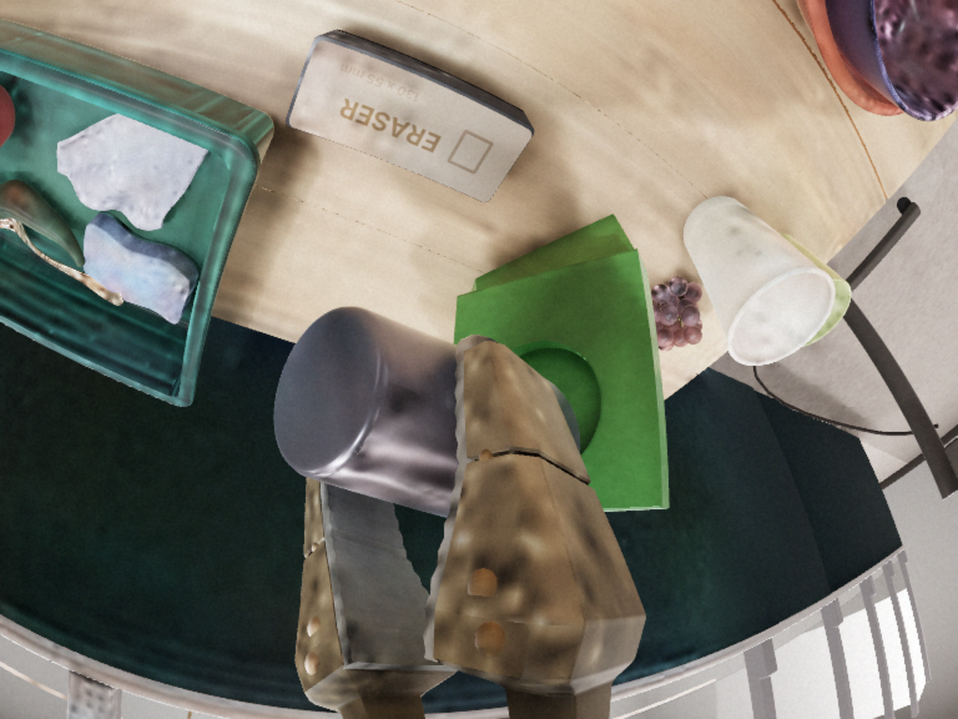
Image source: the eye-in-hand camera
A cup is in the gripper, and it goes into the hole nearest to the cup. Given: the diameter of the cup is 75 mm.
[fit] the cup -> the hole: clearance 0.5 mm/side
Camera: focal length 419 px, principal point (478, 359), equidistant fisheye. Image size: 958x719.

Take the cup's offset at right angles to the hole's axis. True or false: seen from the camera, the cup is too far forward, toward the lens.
True
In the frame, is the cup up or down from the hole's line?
It's down from the line in the frame.
